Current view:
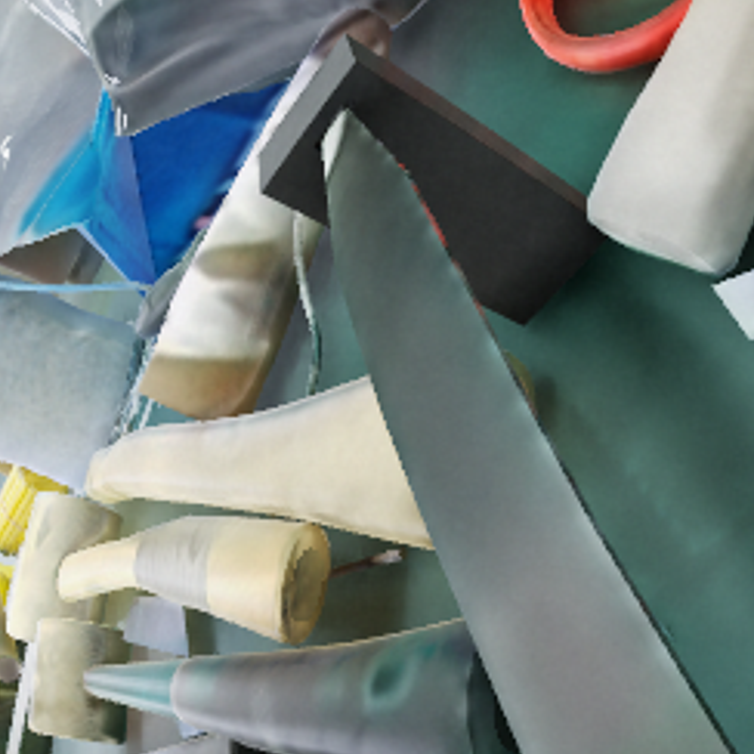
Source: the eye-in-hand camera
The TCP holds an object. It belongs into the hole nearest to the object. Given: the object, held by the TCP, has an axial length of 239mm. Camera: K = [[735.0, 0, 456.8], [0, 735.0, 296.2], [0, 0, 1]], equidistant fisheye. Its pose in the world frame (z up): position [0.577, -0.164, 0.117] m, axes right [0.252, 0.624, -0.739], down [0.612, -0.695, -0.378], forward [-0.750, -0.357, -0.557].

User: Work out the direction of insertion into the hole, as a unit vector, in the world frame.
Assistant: [-1.00, 0.00, 0.00]
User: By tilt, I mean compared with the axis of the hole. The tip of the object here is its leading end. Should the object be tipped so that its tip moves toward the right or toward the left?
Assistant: Its tip should move toward the right.
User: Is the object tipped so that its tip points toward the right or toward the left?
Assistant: Its tip points toward the left.
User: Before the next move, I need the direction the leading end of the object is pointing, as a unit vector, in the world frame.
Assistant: [-1.00, -0.06, 0.06]
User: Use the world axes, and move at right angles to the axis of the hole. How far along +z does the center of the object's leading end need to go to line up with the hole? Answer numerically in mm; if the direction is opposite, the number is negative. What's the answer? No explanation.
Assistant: 0
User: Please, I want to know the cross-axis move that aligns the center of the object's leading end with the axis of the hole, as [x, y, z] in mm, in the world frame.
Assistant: [0.0, 0.0, 0.0]
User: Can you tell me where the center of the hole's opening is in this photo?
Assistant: (336,126)
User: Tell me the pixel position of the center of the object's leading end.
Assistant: (336,126)
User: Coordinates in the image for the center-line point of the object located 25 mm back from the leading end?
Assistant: (366,187)
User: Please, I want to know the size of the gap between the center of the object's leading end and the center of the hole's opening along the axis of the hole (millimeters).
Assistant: 0
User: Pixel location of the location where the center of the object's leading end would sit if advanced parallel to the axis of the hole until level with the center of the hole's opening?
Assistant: (336,126)
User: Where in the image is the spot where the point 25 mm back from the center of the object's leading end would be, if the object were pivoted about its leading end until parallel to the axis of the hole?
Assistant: (354,191)
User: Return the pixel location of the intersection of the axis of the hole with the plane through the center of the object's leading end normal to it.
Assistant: (336,126)
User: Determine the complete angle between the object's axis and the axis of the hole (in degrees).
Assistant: 5
